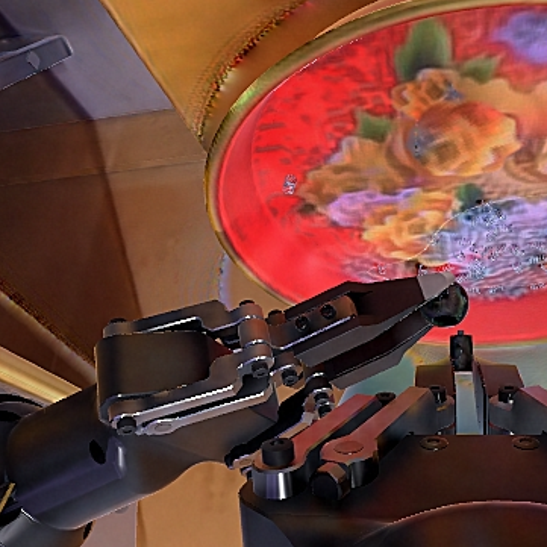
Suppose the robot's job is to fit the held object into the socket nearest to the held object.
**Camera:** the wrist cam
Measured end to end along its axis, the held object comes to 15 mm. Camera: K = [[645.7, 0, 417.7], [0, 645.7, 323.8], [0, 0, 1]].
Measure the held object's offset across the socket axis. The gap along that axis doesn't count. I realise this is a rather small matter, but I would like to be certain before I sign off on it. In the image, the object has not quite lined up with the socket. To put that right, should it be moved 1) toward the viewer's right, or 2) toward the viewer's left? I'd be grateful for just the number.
2

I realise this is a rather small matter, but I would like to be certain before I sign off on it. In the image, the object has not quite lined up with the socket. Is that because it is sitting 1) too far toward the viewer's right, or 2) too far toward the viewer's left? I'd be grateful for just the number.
1

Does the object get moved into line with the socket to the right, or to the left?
left

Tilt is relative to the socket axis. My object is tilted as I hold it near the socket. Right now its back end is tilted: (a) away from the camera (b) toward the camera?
a

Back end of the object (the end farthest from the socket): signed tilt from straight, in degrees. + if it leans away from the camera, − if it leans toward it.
16°

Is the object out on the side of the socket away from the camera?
Yes

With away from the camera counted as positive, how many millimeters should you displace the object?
-2.2 mm
